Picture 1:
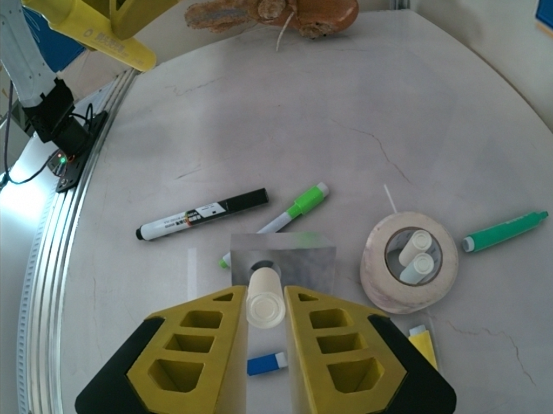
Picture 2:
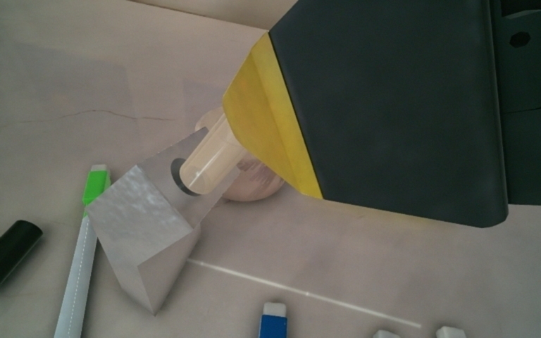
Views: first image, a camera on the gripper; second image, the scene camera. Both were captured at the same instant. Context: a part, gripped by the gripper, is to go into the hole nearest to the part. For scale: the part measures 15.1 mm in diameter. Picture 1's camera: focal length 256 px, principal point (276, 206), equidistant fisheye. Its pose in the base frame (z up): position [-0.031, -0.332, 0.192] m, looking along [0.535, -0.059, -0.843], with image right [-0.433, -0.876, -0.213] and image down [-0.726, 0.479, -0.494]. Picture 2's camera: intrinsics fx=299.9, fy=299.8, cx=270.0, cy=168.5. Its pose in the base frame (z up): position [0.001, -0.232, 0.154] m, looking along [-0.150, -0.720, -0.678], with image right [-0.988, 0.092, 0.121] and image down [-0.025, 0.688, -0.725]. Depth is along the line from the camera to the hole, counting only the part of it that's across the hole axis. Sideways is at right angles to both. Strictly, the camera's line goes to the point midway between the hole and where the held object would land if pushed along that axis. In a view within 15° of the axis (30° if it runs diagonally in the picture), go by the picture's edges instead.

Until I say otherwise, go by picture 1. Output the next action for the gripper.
Swing the part's back end 4 deg right and 12 deg away from the camera, pivoting on its leading end. Move the part 2 mm toward the camera. Then guide it straight in.
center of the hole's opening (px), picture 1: (264, 275)
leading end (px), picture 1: (265, 281)
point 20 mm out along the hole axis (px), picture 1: (269, 293)
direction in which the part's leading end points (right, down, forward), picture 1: [-0.04, 0.03, 1.00]
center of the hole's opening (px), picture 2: (188, 177)
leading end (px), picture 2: (197, 178)
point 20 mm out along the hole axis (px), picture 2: (225, 150)
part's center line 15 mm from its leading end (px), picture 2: (217, 154)
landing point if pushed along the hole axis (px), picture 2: (192, 181)
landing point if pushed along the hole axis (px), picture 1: (264, 279)
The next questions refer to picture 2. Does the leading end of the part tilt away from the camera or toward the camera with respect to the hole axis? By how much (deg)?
away, 7 deg
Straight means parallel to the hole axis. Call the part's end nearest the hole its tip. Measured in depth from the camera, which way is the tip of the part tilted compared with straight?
Away from the camera
